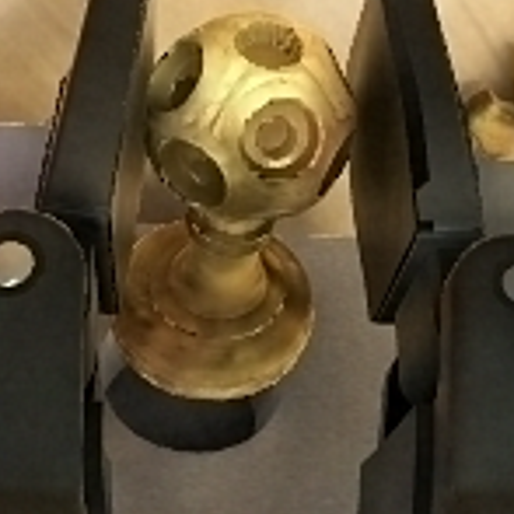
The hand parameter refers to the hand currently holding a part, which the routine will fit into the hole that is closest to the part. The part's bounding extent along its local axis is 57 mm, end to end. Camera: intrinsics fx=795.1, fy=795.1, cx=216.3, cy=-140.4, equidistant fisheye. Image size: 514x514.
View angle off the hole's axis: 23°
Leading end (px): [209, 319]
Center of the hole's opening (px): [194, 364]
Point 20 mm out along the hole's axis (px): [209, 320]

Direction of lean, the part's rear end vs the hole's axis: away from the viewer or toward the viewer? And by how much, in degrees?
Away, 7°

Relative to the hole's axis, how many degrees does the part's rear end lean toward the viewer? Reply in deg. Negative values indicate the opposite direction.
-7
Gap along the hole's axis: 19.6 mm
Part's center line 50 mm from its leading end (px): [258, 91]
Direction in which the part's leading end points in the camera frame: [-0.12, 0.91, 0.41]
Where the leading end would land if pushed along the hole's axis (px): [195, 363]
